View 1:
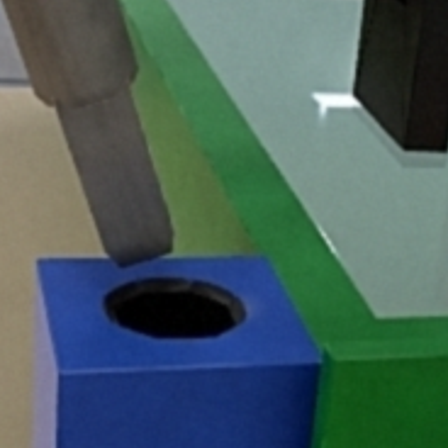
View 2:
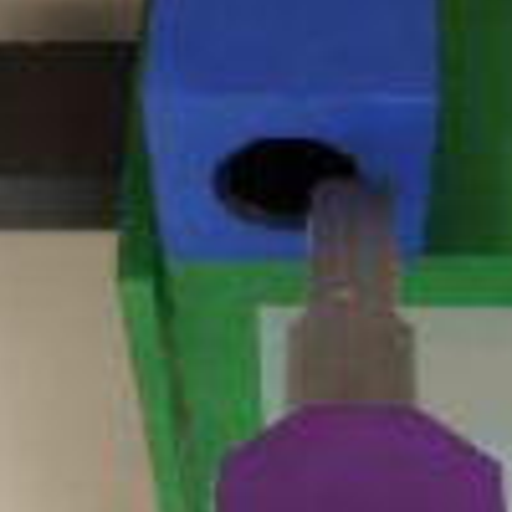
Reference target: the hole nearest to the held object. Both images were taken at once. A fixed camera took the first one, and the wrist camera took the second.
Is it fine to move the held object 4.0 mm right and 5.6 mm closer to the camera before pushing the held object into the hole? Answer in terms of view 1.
No. Swing the held object's rear end 18° right and 4° farther from the camera, pivoting on its leading end. Then make that move, and slide it straight in.
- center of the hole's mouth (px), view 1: (175, 307)
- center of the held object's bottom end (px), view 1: (143, 251)
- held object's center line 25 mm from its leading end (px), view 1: (76, 47)
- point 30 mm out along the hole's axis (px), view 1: (192, 49)
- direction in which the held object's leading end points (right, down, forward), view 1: [0.14, 0.84, 0.52]
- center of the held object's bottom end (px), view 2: (352, 203)
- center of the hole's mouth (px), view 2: (290, 185)
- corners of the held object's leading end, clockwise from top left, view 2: (317, 172), (389, 174), (386, 232), (316, 231)
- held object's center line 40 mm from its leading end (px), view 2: (350, 494)
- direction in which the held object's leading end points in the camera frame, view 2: [-0.03, -0.67, 0.74]
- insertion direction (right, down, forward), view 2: [-0.02, -0.87, 0.48]
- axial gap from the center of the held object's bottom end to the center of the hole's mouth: 4.2 mm
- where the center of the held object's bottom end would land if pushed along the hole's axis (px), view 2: (352, 168)
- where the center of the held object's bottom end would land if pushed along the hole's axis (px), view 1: (141, 284)
